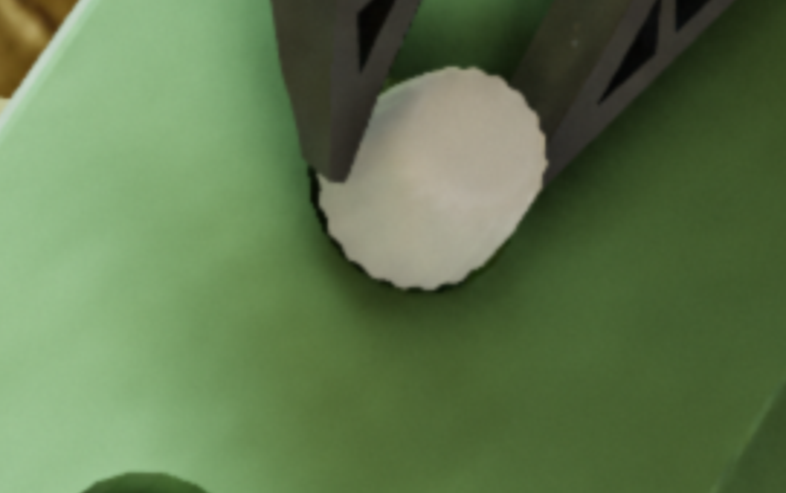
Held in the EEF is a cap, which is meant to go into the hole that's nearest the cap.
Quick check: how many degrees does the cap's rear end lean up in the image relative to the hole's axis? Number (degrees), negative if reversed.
-0.9
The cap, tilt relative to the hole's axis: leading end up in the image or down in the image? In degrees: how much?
up, 0.9 degrees
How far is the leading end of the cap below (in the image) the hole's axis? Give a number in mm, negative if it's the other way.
1
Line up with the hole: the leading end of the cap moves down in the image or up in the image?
up
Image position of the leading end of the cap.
(412, 193)
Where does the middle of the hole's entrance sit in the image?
(414, 185)
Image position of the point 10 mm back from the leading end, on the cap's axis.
(457, 156)
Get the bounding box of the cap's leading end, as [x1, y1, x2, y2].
[317, 97, 505, 289]
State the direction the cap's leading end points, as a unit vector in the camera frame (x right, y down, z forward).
[-0.28, 0.23, 0.93]
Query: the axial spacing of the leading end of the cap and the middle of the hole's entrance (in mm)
2 mm
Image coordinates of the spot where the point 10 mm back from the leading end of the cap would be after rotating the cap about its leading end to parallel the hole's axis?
(457, 154)
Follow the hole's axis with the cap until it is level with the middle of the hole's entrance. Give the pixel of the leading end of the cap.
(402, 201)
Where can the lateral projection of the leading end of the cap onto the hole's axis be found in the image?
(424, 176)
